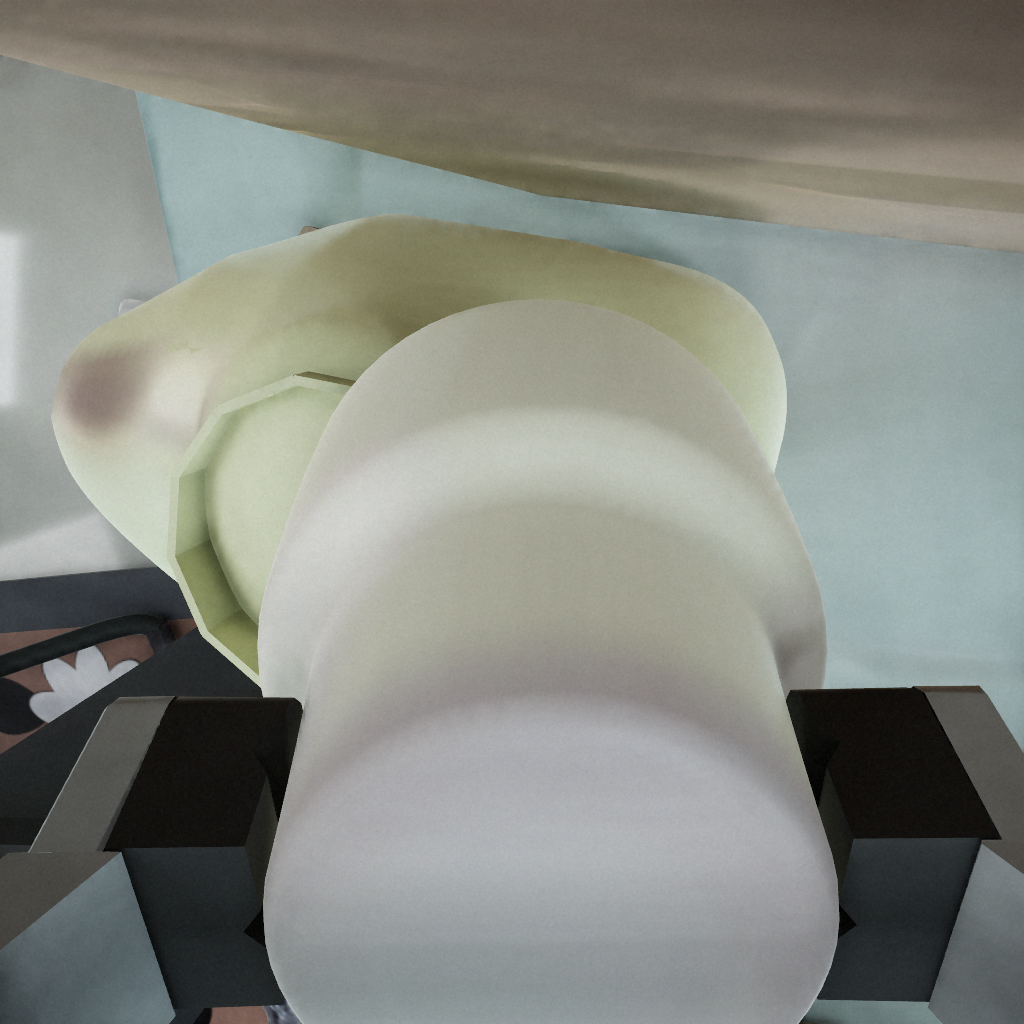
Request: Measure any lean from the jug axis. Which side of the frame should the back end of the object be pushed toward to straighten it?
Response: Left
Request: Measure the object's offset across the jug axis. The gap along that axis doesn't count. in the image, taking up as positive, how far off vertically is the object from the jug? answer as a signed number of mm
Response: +9 mm
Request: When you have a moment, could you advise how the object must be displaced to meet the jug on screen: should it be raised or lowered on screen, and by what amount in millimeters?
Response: Lowered, 9 mm
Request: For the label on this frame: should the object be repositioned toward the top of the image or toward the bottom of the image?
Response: Bottom
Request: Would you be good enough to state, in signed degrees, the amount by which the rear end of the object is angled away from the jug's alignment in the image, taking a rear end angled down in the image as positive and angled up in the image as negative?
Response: +10°
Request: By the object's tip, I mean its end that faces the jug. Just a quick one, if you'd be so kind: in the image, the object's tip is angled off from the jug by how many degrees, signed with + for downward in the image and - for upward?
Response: -10°
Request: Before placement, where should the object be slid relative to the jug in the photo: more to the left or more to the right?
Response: It should be slid more to the left.
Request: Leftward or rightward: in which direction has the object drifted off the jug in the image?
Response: Rightward
